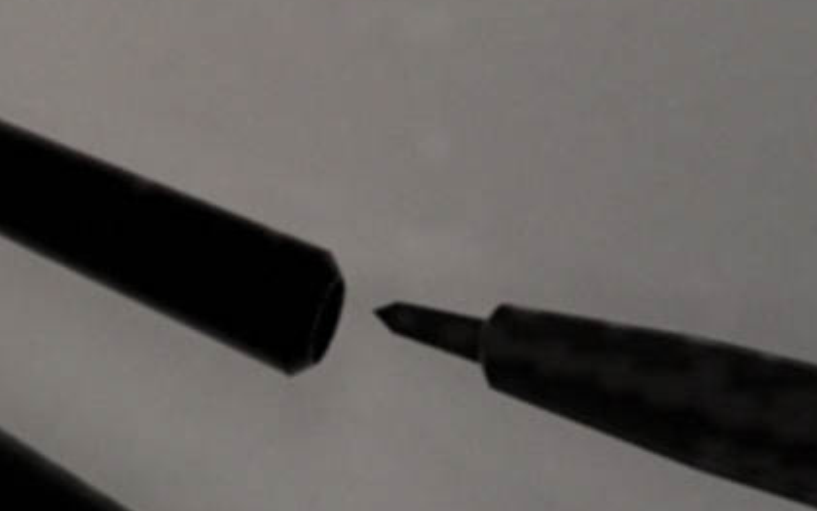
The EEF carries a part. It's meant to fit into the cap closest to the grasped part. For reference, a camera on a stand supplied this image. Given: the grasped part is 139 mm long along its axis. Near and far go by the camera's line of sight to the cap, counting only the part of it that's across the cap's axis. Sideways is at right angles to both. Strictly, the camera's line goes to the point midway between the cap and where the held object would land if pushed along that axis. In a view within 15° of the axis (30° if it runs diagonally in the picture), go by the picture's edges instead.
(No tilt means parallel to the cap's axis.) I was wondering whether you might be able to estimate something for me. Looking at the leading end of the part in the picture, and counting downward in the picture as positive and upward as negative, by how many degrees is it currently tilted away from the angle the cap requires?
+7°
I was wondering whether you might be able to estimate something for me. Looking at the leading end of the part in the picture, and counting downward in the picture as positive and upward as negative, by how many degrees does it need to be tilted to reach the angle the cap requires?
-7°
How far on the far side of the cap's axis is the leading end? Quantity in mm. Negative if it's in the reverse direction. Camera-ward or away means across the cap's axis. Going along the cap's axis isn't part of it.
0.5
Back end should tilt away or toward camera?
away
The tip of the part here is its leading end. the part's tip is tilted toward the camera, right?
no
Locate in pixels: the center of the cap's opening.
x=328, y=320
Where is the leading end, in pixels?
x=372, y=310
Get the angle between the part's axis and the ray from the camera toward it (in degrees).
67 degrees
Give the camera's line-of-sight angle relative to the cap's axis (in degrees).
76 degrees
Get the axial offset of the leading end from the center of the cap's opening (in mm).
3.0 mm
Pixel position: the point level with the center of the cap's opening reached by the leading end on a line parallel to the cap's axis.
x=337, y=296
